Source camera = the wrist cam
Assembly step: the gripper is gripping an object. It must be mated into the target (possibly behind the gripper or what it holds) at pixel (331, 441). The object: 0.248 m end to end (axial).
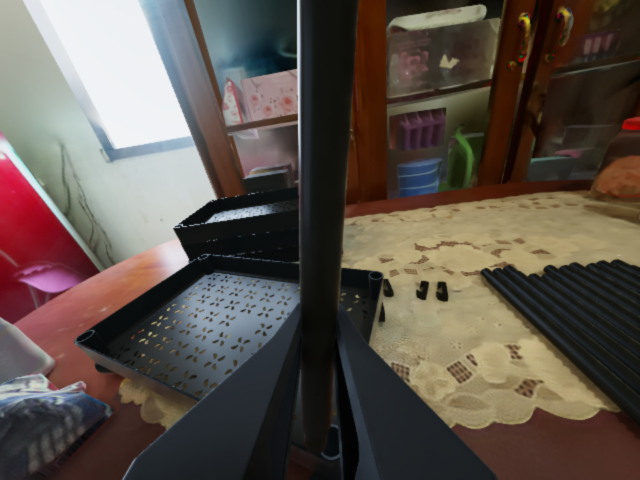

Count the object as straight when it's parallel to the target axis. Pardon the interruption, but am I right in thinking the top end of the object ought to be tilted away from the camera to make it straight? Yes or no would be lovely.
No
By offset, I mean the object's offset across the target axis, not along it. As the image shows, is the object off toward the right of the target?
No
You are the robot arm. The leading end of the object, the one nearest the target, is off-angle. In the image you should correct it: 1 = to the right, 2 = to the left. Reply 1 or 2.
1
